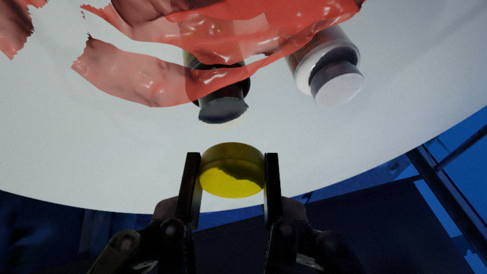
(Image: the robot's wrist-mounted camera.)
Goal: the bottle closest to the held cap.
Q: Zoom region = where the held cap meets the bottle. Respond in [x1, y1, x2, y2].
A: [140, 50, 310, 220]
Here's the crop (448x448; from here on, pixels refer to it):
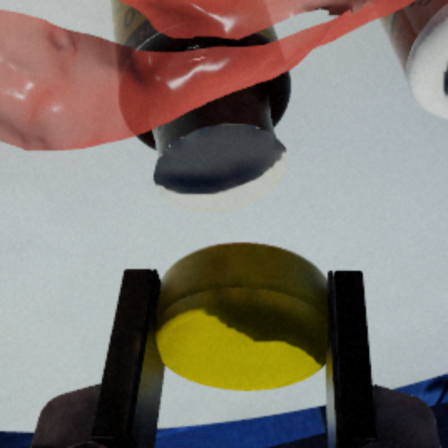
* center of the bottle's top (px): (222, 172)
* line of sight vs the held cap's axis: 56.3°
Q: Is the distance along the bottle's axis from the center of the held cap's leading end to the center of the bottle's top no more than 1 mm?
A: no
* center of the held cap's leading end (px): (245, 295)
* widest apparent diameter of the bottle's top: 137 px
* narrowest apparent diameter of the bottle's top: 86 px
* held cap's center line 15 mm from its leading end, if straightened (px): (257, 354)
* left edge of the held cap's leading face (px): (161, 298)
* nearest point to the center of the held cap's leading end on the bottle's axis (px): (247, 294)
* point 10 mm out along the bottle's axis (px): (228, 202)
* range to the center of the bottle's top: 16.9 cm
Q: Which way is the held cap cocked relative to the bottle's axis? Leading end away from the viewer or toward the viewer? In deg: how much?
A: away, 6.7°
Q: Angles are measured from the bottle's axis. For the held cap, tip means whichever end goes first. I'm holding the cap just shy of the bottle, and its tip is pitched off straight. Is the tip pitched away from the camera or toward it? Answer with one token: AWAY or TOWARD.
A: AWAY
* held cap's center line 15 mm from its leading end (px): (243, 352)
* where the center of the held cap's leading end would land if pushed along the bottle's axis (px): (221, 173)
